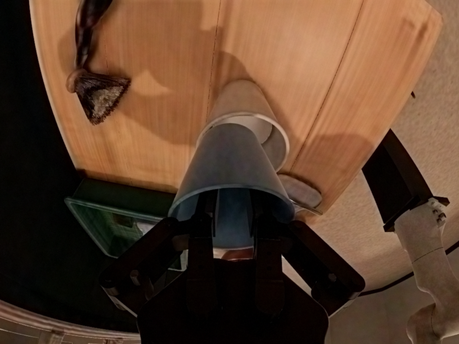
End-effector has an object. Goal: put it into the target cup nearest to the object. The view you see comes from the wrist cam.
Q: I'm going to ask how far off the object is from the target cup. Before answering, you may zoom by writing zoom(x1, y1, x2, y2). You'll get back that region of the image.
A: zoom(140, 40, 350, 250)
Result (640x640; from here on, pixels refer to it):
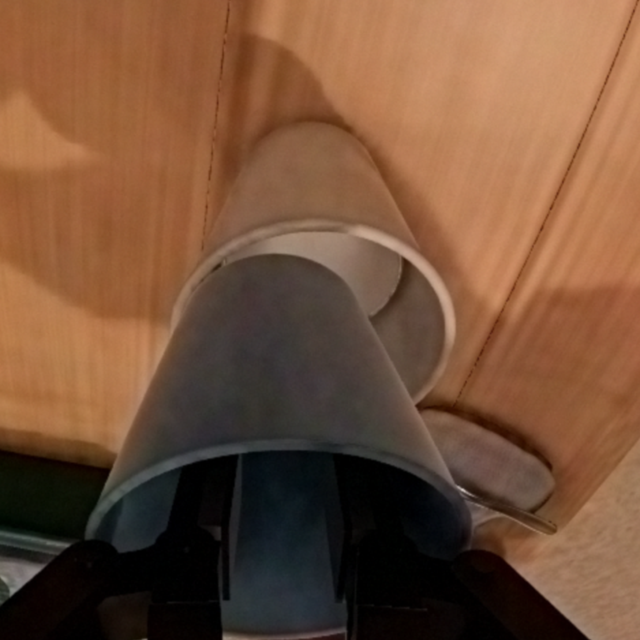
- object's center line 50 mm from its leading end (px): [276, 456]
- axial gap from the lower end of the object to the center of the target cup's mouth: 6.5 mm

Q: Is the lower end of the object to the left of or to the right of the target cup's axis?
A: left

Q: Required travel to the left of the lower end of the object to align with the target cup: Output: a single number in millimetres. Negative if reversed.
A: -12.2
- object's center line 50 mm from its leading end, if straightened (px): [264, 457]

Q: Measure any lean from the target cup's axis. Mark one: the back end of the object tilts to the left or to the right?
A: right

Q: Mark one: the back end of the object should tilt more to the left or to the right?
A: left

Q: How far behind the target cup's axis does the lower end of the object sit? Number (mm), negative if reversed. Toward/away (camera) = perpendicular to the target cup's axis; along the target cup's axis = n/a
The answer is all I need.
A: -16.3

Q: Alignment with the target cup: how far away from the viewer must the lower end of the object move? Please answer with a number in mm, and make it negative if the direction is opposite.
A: 16.3
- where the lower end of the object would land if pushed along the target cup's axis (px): [273, 308]
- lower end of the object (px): [272, 322]
